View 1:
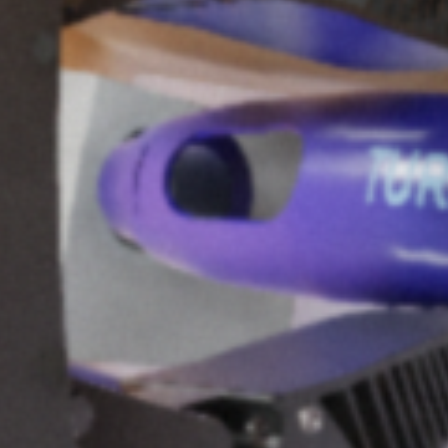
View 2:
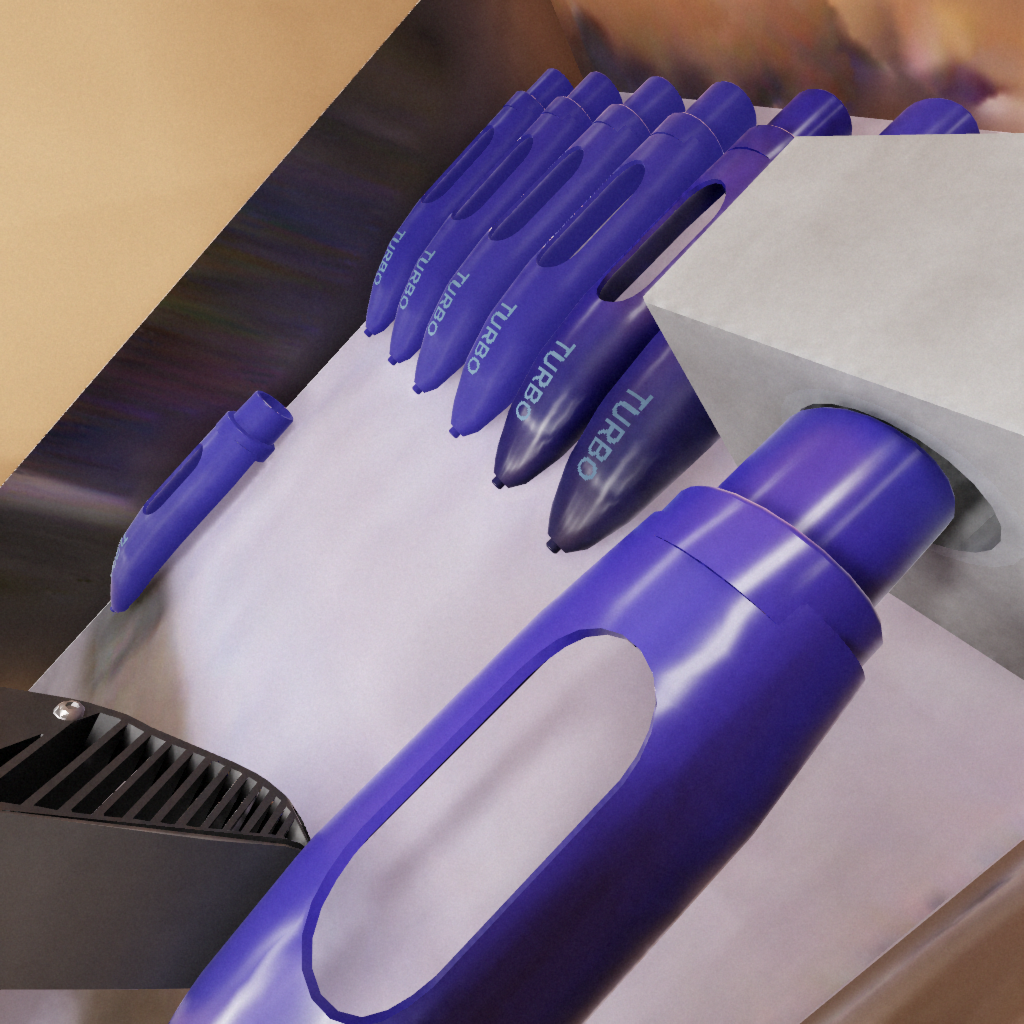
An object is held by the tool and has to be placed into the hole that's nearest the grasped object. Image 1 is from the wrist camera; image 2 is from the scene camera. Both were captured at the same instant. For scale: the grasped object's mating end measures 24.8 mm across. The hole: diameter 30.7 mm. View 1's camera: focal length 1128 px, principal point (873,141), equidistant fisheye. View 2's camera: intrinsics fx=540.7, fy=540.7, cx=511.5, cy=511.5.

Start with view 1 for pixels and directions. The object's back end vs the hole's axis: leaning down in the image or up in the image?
Up
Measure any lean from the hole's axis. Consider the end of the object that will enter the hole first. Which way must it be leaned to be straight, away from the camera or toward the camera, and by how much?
Toward the camera, 6°
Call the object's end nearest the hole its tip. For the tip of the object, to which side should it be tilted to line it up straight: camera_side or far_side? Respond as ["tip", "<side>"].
["tip", "camera_side"]
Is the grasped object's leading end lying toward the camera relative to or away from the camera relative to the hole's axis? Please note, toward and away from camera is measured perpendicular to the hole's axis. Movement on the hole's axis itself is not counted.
Toward
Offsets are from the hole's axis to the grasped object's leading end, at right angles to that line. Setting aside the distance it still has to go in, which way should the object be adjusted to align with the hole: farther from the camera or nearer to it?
Farther
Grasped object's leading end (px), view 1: (139,189)
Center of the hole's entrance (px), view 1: (153,189)
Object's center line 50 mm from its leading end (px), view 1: (245,193)
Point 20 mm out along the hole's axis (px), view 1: (197,201)
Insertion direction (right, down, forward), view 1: [-0.93, -0.10, 0.36]
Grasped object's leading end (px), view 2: (865,466)
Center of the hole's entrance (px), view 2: (885,477)
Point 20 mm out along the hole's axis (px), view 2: (785,573)
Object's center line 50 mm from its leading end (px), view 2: (620,725)
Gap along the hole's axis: 2 mm
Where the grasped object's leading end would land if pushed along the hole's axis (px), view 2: (876,455)
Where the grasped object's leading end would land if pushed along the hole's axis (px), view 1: (134,188)
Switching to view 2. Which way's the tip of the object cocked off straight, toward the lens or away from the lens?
Away
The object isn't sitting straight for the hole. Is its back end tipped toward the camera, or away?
Toward
